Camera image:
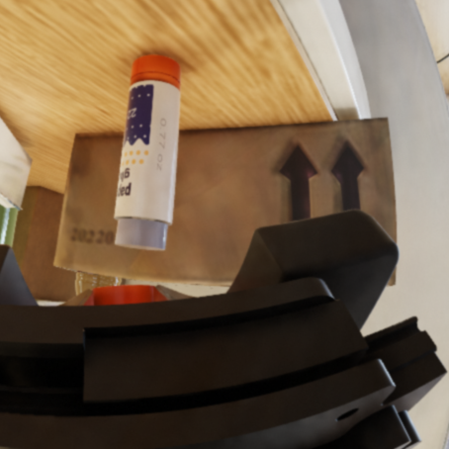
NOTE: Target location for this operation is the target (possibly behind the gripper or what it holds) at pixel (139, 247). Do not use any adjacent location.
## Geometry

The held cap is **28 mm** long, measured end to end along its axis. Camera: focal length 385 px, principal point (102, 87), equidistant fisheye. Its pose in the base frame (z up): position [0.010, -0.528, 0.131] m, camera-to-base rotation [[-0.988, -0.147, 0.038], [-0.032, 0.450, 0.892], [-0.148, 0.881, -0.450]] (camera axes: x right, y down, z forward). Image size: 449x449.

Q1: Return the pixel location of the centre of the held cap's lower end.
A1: (123, 288)
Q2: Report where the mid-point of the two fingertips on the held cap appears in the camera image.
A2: (120, 295)
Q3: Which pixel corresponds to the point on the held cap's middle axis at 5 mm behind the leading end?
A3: (124, 299)
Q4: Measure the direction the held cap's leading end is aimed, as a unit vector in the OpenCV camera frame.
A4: [-0.02, -0.81, 0.58]
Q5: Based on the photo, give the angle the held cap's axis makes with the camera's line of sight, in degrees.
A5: 84
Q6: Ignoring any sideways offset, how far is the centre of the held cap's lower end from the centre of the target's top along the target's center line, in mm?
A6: 19 mm
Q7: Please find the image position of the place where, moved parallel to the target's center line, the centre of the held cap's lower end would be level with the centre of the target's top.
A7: (129, 246)
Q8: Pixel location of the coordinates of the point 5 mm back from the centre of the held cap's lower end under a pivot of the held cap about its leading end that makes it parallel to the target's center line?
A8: (121, 299)
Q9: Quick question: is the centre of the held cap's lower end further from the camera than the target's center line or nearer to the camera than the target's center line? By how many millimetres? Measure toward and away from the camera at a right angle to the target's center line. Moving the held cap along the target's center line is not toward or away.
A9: Unclear from this view: probably between 12 mm nearer and 14 mm further. A closer look or another angle would help.
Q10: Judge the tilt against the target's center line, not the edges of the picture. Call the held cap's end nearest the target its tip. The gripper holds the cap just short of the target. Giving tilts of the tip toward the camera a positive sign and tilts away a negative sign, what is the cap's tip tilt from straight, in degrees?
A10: -8°
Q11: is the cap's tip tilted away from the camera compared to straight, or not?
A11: yes
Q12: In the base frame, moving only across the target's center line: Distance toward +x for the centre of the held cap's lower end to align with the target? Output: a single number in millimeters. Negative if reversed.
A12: -4
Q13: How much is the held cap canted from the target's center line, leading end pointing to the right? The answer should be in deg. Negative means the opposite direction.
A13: -10
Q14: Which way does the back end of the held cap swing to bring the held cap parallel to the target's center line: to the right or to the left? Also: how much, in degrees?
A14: 10° left
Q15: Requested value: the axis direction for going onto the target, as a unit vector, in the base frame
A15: [0.00, 0.00, -1.00]
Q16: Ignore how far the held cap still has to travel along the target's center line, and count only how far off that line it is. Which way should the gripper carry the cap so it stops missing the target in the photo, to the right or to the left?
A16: It should carry it to the right.
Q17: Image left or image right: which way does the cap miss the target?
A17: Image left
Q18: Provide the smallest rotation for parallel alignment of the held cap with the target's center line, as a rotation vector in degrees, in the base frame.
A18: [-9, 9, 0]
